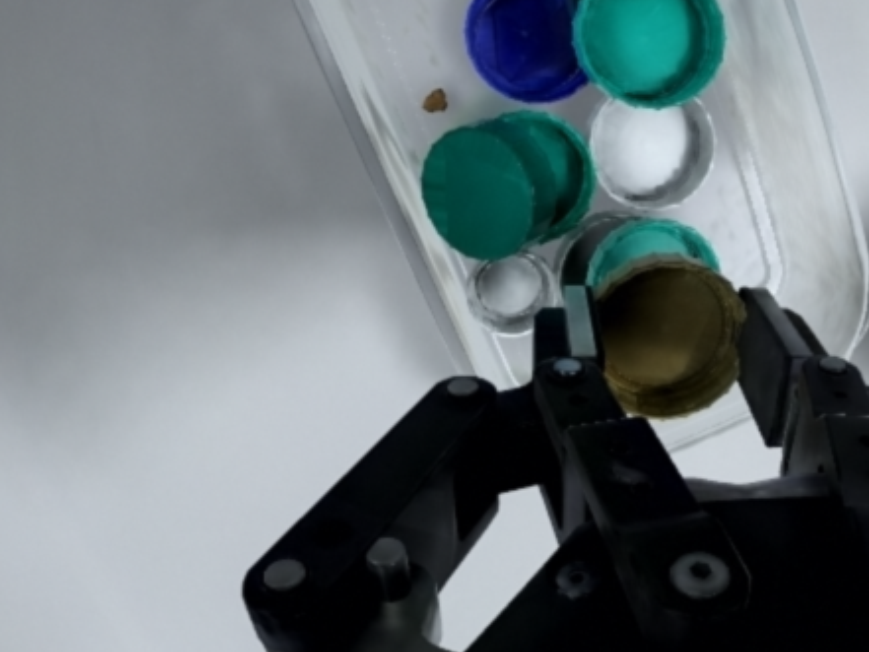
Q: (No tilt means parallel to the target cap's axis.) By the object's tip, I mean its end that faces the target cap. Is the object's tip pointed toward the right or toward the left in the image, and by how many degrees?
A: Toward the right, 7.1°

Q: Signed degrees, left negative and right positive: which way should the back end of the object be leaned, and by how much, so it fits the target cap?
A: +7.1°

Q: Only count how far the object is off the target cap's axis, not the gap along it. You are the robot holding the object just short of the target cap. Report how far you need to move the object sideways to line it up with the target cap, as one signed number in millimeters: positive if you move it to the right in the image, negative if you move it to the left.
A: +9.6 mm

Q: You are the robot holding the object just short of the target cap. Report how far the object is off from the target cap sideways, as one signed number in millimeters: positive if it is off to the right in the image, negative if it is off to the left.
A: -9.6 mm

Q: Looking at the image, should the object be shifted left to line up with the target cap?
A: No
